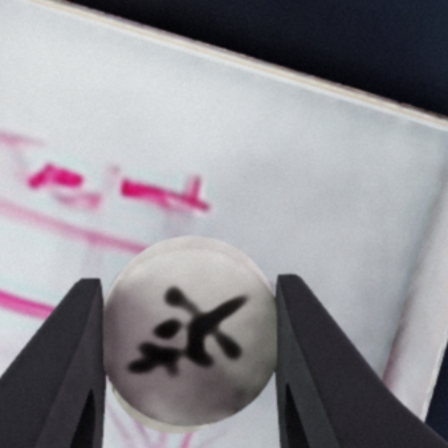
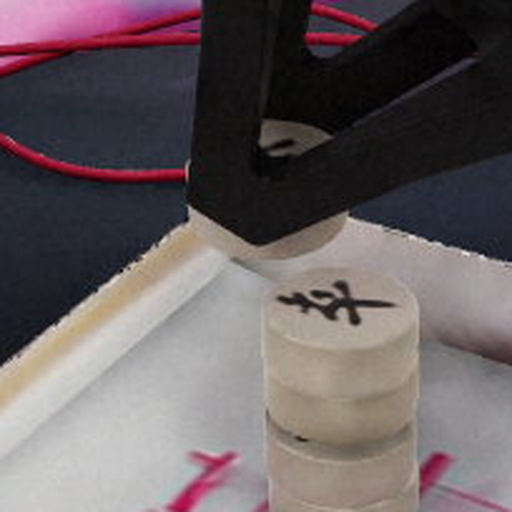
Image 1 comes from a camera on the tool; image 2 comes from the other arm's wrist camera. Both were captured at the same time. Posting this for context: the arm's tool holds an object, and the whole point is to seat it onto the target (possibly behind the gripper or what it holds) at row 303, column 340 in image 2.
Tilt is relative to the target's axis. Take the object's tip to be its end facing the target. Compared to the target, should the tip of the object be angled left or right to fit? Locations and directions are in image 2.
Left.
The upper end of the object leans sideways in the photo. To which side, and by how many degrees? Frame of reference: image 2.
Left, 2°
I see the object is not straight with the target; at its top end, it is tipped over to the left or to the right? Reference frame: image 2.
It is tipped to the left.
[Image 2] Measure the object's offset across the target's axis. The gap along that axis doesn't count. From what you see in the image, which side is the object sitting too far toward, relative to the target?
The left
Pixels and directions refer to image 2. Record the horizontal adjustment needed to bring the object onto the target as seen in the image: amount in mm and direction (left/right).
12 mm right
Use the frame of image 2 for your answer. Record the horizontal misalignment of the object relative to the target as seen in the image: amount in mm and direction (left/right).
12 mm left
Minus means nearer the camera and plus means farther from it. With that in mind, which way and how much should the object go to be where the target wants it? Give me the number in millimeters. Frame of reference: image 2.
-3 mm
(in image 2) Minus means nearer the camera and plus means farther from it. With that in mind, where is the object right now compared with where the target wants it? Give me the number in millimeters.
+3 mm
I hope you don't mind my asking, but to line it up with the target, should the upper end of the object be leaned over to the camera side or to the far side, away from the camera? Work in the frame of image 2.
Far side
